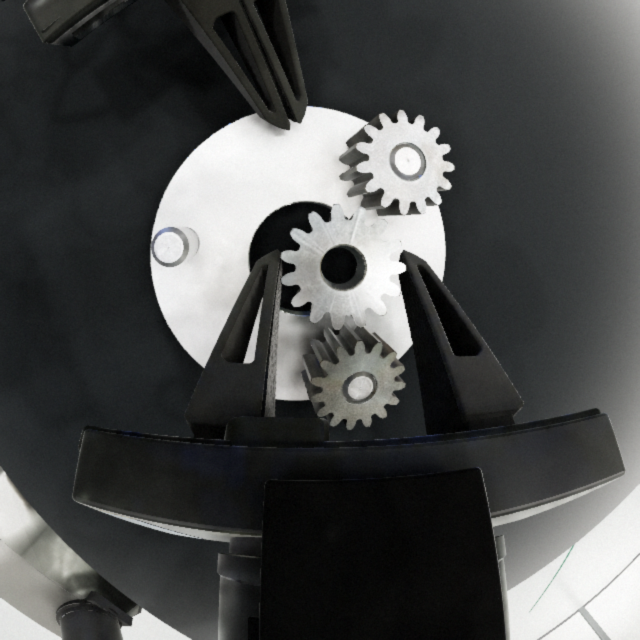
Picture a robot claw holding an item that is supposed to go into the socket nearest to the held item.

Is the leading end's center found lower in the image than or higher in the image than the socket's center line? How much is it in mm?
Lower, 1.6 mm
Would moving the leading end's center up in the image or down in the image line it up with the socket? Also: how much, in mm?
Up, 1.6 mm
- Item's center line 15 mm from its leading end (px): (341, 266)
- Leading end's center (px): (338, 265)
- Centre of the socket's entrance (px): (307, 259)
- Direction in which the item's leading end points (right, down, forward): [0.00, -0.19, 0.98]
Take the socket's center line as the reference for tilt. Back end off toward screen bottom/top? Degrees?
Toward screen top, 6°
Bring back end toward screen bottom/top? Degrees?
Toward screen bottom, 6°
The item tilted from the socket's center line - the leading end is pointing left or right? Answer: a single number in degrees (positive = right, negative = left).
11
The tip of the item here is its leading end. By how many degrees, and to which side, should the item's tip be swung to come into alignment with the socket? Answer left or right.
11 degrees, left
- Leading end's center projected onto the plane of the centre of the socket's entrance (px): (332, 262)
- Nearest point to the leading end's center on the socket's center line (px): (311, 262)
